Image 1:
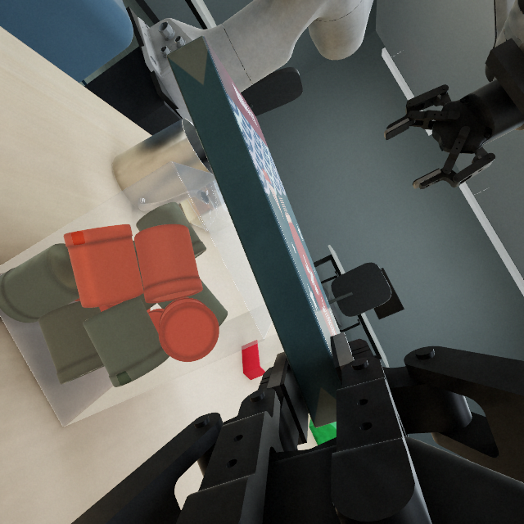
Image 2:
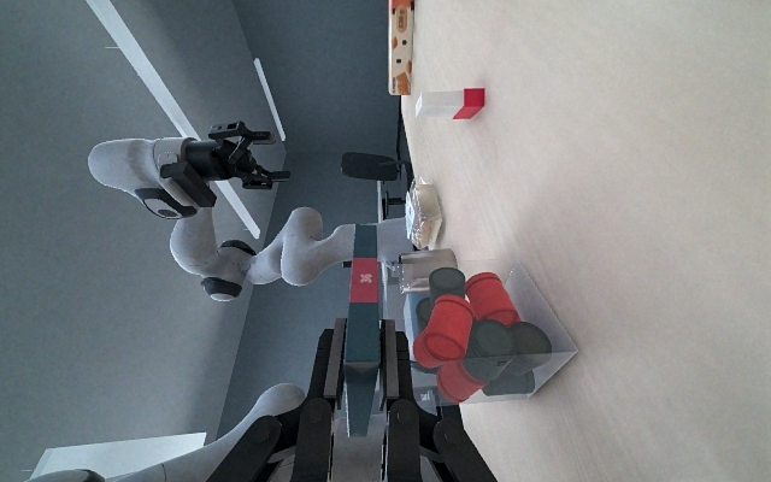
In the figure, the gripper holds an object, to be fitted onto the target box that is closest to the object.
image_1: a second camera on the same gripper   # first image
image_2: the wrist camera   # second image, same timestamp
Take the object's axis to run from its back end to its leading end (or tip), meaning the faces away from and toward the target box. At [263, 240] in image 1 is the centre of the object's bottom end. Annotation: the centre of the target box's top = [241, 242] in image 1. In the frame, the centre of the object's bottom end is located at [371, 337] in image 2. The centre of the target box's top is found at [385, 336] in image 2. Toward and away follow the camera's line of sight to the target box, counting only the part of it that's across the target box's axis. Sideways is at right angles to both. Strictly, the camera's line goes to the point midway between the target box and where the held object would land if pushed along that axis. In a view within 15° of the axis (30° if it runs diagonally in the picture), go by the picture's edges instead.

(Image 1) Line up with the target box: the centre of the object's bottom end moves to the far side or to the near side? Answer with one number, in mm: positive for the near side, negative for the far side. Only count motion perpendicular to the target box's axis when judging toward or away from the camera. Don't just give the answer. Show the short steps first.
Image 1: leading end at [263, 240], target box at [241, 242]
Image 2: leading end at [371, 337], target box at [385, 336]
Let g be the gap along the axis, d the offset away from image 1's camera, and s the offset downward in image 1
s ≈ 4.5 mm
In image 1 it looks 10.2 mm out along the axis: 0.97 g + 0.26 d = 10.2
In image 2 it looks 0.5 mm across the axis (down is positive): -0.87 d - 0.49 s = 0.5
Solving: g = 11.3 mm, d = -3.1 mm
Answer: -3.1
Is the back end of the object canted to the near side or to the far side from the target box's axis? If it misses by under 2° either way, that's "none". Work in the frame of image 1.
none
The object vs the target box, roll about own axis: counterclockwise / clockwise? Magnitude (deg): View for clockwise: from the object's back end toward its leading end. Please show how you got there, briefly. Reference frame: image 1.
Across its leading end, its midline runs from [208, 101] to [316, 374]
Matched to the target box, that would run from [207, 99] to [316, 372]
So it's rolled about 2° clockwise
Answer: 2° clockwise
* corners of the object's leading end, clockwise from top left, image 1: [164, 54], [233, 127], [317, 341], [315, 431]
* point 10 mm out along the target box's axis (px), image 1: [258, 233]
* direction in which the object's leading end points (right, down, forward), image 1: [-0.91, 0.35, 0.20]
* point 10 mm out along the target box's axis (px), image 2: [373, 337]
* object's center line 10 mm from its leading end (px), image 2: [358, 337]
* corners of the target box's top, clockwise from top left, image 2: [382, 263], [390, 364], [389, 411], [383, 320]
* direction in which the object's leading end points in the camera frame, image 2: [0.99, 0.04, 0.09]
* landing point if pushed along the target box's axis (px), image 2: [386, 336]
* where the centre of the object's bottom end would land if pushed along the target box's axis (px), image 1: [244, 250]
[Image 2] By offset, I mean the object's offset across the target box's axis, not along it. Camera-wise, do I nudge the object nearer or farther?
farther
